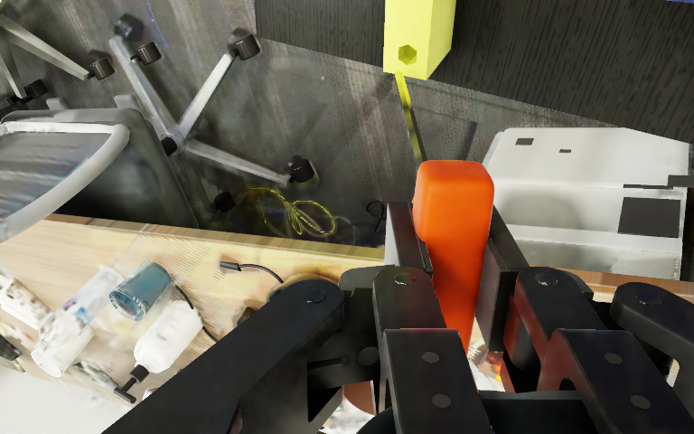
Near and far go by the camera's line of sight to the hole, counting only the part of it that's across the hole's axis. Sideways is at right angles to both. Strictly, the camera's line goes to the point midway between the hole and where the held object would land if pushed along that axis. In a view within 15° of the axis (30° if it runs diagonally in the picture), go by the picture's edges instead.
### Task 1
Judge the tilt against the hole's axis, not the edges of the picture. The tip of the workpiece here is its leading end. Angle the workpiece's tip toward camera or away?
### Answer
toward
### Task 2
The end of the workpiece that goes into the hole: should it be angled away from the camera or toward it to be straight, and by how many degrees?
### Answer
Toward the camera, 21.4°
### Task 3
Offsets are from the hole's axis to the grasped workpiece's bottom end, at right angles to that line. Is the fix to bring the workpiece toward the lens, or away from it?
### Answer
Toward the lens, 8 mm.
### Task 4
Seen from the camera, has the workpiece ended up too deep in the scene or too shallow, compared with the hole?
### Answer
Too deep
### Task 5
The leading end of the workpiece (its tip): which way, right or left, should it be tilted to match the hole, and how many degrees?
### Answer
Right, 15.3°
